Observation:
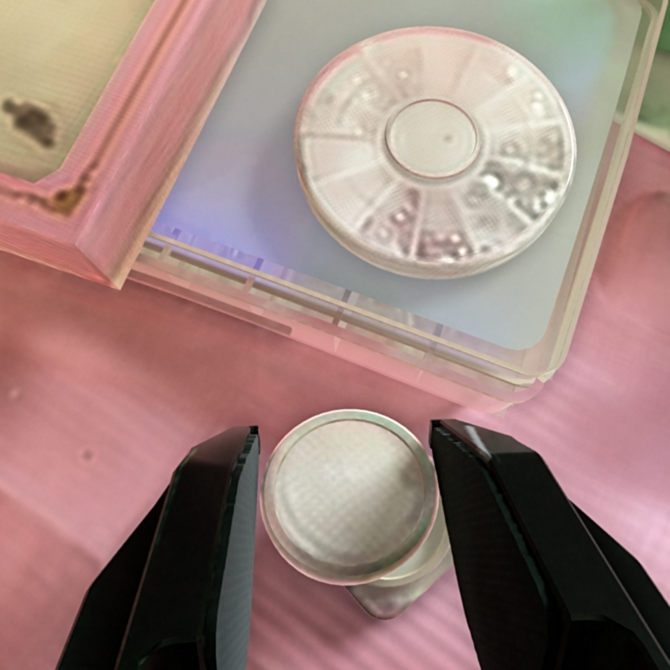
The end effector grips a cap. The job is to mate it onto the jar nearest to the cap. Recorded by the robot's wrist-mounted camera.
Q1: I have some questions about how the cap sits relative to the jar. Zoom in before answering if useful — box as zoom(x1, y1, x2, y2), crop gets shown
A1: zoom(110, 280, 500, 670)
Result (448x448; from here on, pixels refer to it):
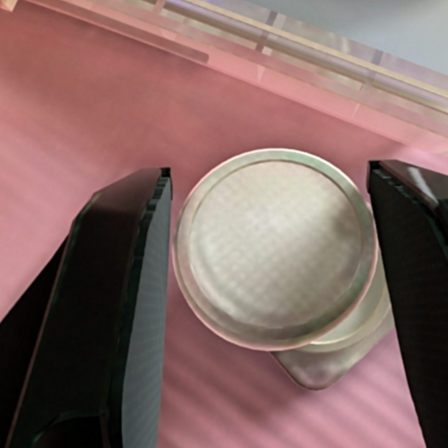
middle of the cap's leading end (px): (274, 250)
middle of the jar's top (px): (320, 274)
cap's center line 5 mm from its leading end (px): (276, 241)
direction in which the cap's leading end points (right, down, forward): [-0.04, 0.51, 0.86]
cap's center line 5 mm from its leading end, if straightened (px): (274, 249)
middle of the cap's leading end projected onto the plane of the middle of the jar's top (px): (274, 252)
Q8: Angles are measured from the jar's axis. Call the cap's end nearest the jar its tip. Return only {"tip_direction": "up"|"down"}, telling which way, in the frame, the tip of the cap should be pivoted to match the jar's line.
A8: {"tip_direction": "up"}
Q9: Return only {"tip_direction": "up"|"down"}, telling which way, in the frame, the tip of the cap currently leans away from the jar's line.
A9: {"tip_direction": "down"}
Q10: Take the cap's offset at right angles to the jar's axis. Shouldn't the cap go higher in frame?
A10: No
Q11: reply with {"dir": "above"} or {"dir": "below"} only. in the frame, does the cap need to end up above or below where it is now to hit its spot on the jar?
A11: {"dir": "below"}
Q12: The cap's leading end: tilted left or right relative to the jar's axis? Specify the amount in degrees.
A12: left, 4 deg
